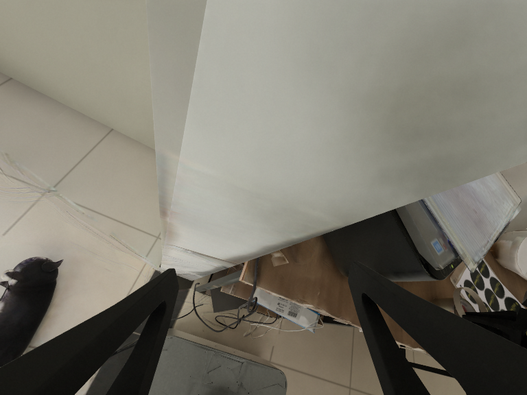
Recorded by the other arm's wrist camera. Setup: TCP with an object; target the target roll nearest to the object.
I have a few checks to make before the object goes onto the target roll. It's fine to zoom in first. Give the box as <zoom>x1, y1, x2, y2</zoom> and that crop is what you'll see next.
<zoom>390, 240, 520, 370</zoom>
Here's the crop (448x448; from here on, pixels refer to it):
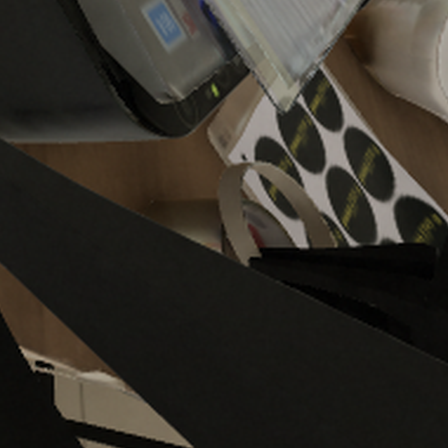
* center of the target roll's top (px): (270, 275)
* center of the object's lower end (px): (269, 234)
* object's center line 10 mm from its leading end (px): (287, 233)
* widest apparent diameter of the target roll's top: 171 px
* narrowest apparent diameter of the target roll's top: 77 px
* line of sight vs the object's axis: 61°
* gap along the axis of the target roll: 5.0 mm
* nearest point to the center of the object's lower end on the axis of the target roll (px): (280, 276)
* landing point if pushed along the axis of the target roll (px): (260, 233)

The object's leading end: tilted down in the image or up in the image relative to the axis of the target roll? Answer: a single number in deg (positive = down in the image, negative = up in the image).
4

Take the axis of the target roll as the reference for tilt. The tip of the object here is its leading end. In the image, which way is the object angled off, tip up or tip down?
Tip down

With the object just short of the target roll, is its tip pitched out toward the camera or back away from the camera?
Back away from the camera

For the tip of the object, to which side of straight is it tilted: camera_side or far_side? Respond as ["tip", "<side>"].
["tip", "far_side"]

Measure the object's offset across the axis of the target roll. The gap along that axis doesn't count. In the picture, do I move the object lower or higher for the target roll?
Move it lower in the picture.

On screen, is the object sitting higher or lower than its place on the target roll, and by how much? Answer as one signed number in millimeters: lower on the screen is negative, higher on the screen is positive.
+23.8 mm

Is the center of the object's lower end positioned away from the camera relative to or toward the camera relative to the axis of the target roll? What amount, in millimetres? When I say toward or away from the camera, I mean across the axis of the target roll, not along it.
Can't tell exactly from this view: somewhere between 1.0 mm away and 12.0 mm away. I'd look again from closer, or from another side.
